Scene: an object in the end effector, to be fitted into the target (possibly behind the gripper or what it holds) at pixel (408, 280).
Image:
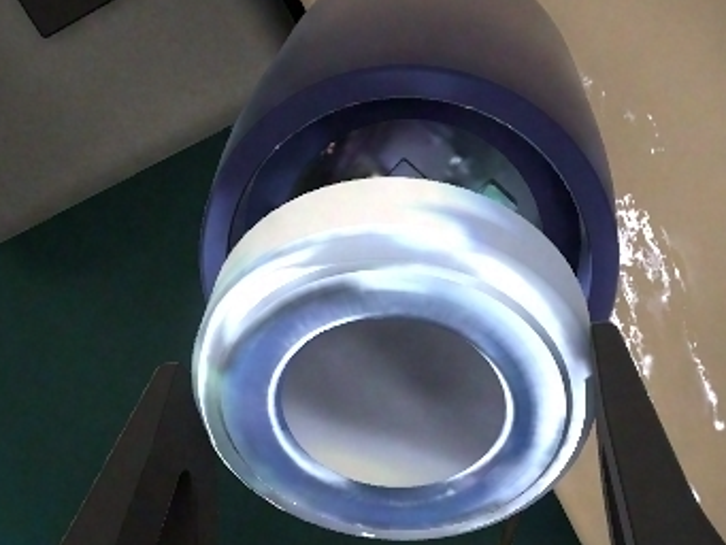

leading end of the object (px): (398, 348)
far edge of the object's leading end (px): (383, 481)
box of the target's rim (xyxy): [227, 96, 589, 431]
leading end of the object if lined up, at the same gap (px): (403, 326)
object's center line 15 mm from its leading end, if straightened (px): (393, 397)
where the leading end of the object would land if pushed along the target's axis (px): (404, 300)
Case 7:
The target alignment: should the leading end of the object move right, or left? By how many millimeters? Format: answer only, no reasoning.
right, 0.3 mm
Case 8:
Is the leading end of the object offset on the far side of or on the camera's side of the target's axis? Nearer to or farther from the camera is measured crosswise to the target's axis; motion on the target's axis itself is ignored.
far side
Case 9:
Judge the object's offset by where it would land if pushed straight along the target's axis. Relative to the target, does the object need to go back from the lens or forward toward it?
Forward toward the lens, 3.9 mm.
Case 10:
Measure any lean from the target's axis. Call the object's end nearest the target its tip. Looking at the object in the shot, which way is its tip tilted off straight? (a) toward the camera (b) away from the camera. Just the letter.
a
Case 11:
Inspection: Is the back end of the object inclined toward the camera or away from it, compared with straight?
The back end is inclined 10° away from the camera.
